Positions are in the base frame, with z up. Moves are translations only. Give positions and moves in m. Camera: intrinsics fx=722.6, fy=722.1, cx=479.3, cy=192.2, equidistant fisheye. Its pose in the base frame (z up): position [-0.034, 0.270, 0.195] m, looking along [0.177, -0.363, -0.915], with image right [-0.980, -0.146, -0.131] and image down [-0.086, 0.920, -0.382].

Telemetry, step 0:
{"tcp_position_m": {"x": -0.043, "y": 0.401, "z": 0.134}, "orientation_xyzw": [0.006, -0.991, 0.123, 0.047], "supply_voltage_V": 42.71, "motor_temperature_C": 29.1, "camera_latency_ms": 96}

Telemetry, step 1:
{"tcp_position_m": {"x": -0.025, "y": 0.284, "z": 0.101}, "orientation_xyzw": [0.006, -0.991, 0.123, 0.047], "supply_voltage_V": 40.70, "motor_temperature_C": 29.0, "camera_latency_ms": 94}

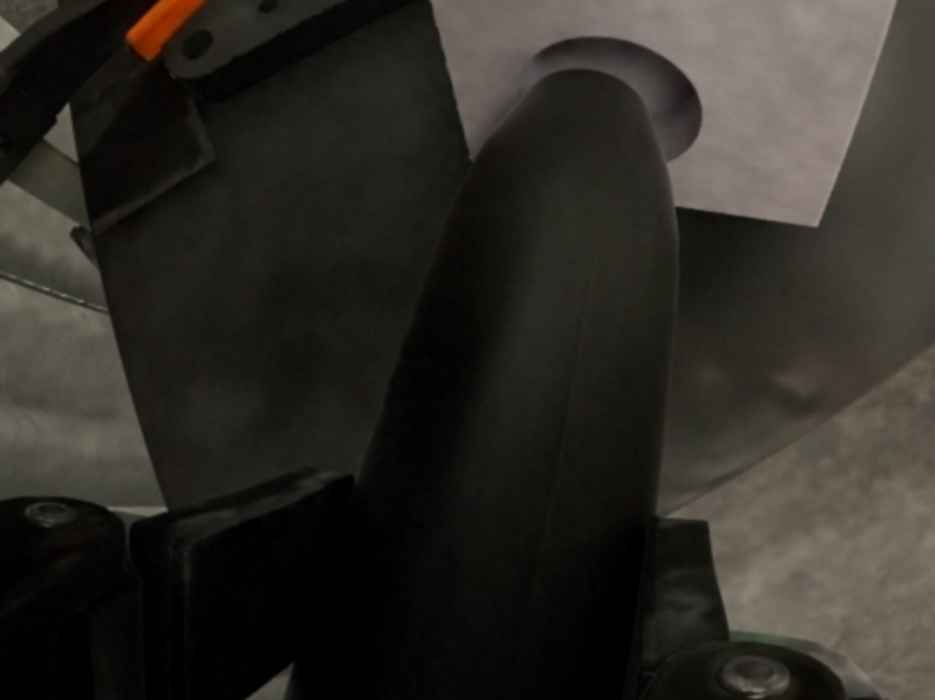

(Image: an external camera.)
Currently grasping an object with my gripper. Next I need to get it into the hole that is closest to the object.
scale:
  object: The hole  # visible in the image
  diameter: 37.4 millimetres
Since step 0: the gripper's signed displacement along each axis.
{"x": 0.018, "y": -0.117, "z": -0.033}

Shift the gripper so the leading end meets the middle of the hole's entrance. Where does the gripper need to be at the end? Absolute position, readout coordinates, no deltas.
{"x": -0.029, "y": 0.282, "z": 0.101}
